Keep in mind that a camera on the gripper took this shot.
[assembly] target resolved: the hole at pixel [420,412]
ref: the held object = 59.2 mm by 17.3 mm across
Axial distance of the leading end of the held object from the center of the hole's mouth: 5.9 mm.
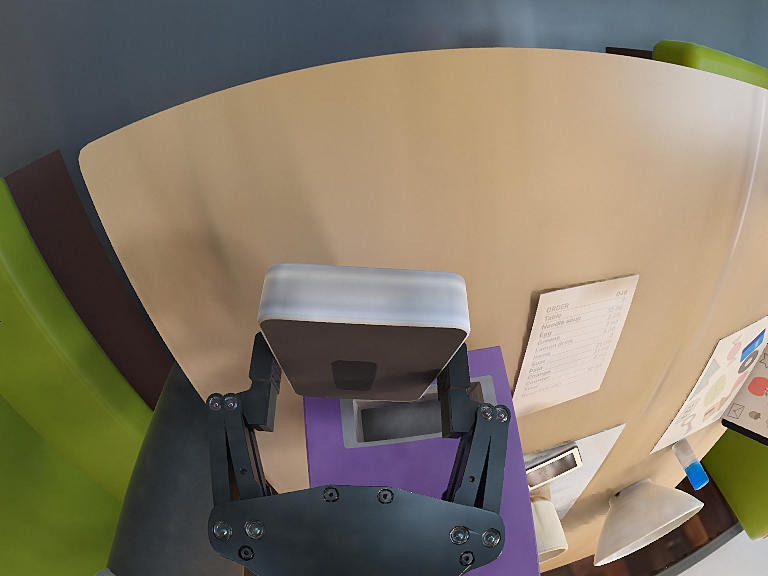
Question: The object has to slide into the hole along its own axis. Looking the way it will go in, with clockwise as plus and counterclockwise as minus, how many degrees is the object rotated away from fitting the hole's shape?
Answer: +7°
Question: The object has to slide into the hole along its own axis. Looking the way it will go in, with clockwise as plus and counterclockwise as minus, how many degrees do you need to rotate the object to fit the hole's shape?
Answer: -7°
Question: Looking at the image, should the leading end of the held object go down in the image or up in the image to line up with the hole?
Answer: down
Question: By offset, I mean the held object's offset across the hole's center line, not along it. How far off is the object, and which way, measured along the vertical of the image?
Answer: 14.4 mm toward the top
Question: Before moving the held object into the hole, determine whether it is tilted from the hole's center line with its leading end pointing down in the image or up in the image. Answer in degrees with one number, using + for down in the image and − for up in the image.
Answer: 3
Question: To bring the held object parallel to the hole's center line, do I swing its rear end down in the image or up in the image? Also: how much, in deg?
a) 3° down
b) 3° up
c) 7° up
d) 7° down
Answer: a
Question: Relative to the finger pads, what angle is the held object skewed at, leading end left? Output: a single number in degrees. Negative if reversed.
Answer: 0
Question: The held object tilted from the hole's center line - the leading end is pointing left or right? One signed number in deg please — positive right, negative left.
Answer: -8
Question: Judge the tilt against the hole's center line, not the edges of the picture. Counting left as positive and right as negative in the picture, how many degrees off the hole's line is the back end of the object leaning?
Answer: -8°
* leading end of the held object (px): (357, 382)
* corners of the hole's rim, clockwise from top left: (352, 398), (480, 380), (488, 423), (356, 443)
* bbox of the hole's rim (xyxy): [352, 380, 488, 443]
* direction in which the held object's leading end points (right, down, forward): [-0.09, 0.50, 0.86]
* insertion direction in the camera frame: [0.05, 0.46, 0.89]
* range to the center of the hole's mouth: 18.2 cm
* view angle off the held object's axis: 15°
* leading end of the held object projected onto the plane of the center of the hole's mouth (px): (359, 385)
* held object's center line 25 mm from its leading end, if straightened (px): (350, 369)
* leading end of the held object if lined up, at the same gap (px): (420, 410)
